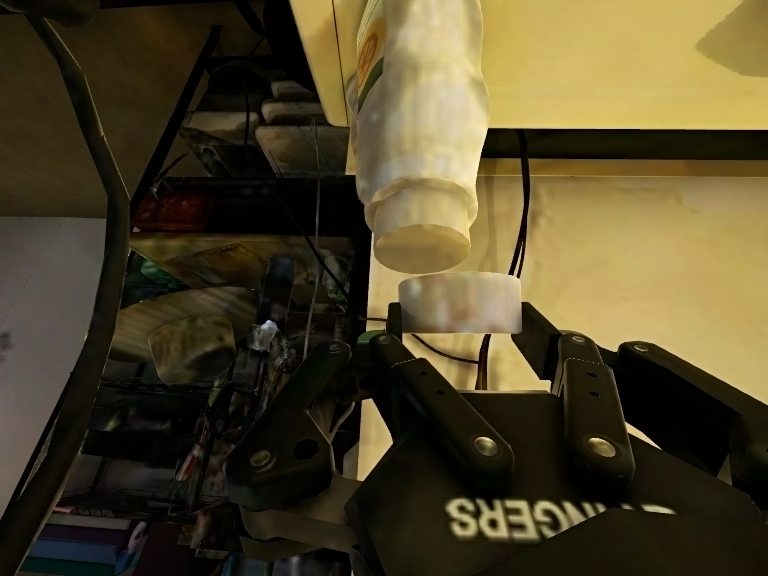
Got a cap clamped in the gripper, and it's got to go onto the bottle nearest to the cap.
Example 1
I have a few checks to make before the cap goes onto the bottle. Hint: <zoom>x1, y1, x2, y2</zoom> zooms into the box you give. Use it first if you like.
<zoom>300, 120, 600, 420</zoom>
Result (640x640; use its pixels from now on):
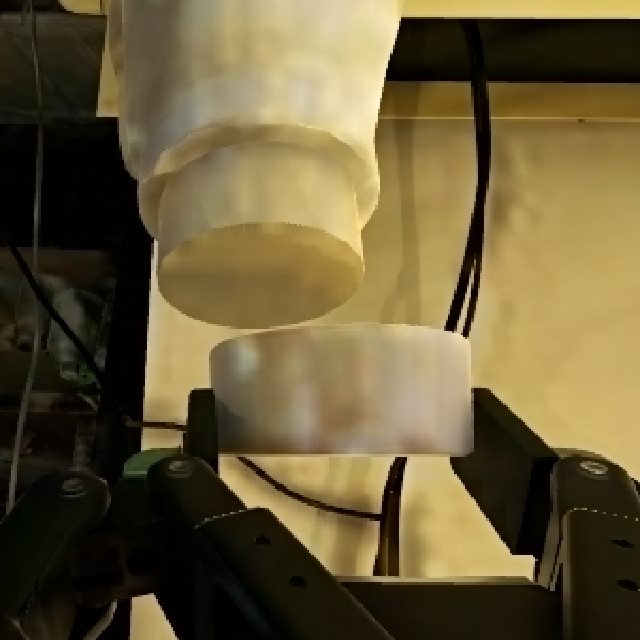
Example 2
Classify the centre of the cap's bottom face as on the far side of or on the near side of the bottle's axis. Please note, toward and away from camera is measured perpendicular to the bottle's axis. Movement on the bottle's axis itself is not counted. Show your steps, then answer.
Leading end at (334, 347), bottle at (258, 283)
Gap along the axis ≈ 21.9 mm
Pushed straight on, it lands at (327, 271)
Its miss has a component of 6.1 px to the near side
Scale that way ≈ 1.94 px/mm
Offset = 6.1 / 1.94 = 3.1 mm
Answer: near side
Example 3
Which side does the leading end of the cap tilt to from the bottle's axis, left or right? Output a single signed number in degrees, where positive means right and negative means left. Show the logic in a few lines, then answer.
Leading end at (334, 347)
20 mm back along its center line: (336, 428)
If it were straight, that would be at (340, 424)
The difference has a component of 2.9 px left
At about 4.29 px/mm, that's 2.9 / 4.29 = 0.7 mm
Its rear end leans asin(0.7 / 20) = 2° that way, so its leading end points right
Answer: 2
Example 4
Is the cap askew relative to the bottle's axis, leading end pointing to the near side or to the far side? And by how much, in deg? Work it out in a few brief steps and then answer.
If it were straight, the cap would be seen about 65° from end-on
It's seen about 81° from end-on
Its rear end leans 81 - 65 = 16° to the far side, so its leading end points to the near side
Answer: near side, 16 deg
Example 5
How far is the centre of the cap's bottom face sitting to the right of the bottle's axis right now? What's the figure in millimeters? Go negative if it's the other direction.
18.2
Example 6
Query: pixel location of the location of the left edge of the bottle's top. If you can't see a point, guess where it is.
(157, 291)
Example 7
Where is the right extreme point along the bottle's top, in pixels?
(365, 274)
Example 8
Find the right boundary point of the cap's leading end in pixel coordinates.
(466, 343)
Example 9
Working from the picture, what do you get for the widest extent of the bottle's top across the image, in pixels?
205 px
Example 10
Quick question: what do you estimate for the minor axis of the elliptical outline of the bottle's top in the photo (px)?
105 px
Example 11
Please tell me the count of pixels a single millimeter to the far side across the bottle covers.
1.9
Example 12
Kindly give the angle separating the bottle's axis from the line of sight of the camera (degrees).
59 deg
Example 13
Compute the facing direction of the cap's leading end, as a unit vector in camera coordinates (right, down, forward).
[0.00, -0.99, 0.15]
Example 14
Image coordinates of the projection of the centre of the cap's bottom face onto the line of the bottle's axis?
(261, 356)
